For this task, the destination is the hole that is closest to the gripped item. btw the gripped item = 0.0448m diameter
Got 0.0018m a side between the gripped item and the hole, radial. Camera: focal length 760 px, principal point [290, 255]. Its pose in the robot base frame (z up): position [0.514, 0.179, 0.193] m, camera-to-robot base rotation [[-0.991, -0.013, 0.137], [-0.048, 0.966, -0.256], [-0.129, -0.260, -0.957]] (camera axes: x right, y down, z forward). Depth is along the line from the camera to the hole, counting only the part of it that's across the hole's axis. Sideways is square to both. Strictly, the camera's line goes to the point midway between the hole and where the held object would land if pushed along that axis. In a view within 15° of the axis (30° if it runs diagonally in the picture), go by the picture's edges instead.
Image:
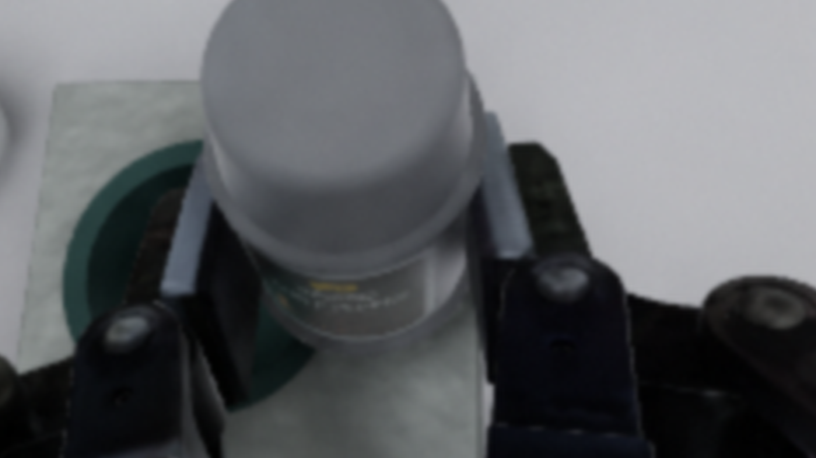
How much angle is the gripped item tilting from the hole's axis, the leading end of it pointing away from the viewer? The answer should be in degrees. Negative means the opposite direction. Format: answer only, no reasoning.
-1

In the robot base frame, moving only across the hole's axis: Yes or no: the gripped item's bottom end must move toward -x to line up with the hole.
no

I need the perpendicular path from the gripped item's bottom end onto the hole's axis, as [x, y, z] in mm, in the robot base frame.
[33.5, 5.1, 0.0]

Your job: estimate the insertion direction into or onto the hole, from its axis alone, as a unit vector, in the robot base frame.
[0.00, 0.00, -1.00]

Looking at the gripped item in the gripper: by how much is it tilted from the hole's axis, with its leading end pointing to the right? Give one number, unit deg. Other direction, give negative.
0
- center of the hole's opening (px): [198, 272]
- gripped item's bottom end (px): [360, 242]
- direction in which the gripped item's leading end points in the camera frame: [0.14, 0.28, 0.95]
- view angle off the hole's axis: 20°
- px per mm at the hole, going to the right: 4.9
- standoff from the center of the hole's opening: 6 mm
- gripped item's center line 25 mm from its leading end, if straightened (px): [354, 200]
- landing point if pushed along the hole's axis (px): [362, 250]
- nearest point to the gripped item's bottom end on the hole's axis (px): [191, 265]
